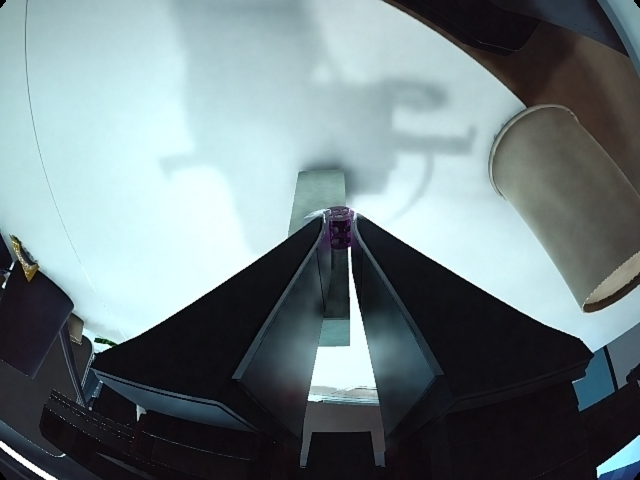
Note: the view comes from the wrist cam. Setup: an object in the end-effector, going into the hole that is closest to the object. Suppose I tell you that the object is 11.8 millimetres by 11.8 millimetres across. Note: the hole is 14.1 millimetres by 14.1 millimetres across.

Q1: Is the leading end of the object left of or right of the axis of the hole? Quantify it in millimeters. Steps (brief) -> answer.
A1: Leading end at (339, 240), hole at (316, 255)
Gap along the axis ≈ 4.9 mm
Pushed straight in, it lands at (339, 248)
Its miss has a component of 23.8 px right
Scale that way ≈ 2.53 px/mm
Offset = 23.8 / 2.53 = 9.4 mm
=> Right, 9.4 mm
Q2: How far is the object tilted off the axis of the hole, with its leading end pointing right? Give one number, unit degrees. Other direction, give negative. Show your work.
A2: Leading end at (339, 240)
10 mm back along its center line: (338, 217)
If it were straight, that would be at (338, 221)
The difference has a component of 0.7 px right
At about 2.76 px/mm, that's 0.7 / 2.76 = 0.3 mm
Its rear end leans asin(0.3 / 10) = 2° that way, so its leading end points left
=> -2
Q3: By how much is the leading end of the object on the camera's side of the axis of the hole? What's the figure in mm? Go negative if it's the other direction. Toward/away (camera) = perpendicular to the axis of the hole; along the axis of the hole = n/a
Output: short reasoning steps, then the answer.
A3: Leading end at (339, 240), hole at (316, 255)
Gap along the axis ≈ 4.9 mm
Pushed straight in, it lands at (339, 248)
Its miss has a component of 4.0 px away from the camera
Scale that way ≈ 1.93 px/mm
Offset = 4.0 / 1.93 = 2.1 mm
=> -2.1
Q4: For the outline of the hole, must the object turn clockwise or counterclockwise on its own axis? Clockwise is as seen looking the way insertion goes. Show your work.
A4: Across its leading end, its midline runs from (324, 242) to (354, 238)
Matched to the hole, that would run from (324, 241) to (354, 240)
So it's rolled about 11° counterclockwise
=> Clockwise
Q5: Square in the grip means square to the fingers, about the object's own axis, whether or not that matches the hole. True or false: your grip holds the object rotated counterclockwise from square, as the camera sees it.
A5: True
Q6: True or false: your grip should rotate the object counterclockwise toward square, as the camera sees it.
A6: False
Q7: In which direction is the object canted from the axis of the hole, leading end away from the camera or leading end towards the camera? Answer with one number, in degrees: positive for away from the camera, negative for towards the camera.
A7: -14
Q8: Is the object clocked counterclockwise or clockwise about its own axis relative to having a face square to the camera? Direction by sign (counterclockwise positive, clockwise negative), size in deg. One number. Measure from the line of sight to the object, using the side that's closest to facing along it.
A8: 9
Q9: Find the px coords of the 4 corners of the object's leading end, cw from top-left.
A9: (322, 234), (350, 231), (357, 247), (326, 251)
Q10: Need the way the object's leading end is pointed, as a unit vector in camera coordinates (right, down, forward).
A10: [0.07, 0.84, 0.54]
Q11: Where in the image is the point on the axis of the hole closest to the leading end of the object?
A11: (315, 247)
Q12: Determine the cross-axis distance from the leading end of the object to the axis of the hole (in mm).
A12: 9.6 mm
